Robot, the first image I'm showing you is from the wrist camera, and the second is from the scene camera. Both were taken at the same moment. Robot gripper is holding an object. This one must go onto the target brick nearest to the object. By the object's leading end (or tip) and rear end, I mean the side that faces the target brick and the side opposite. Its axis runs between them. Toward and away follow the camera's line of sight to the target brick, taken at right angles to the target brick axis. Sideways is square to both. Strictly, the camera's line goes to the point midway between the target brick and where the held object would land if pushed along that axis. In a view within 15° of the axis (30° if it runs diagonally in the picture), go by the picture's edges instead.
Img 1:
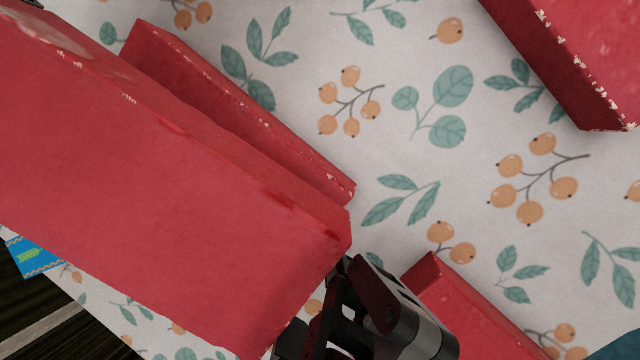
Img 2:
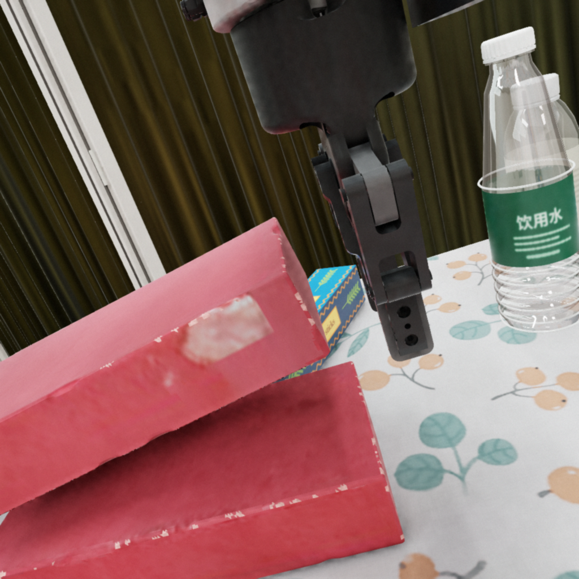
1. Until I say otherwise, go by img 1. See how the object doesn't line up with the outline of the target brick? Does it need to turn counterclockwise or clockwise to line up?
clockwise

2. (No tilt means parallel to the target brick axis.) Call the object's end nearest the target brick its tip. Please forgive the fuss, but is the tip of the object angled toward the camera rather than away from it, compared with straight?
No

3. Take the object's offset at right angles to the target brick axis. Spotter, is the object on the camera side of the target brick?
No

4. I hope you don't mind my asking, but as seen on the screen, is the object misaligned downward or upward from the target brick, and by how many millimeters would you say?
Downward, 14 mm

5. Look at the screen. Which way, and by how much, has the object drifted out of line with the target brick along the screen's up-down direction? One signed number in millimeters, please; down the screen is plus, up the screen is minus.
+14 mm

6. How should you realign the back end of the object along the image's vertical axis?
Tilt it up
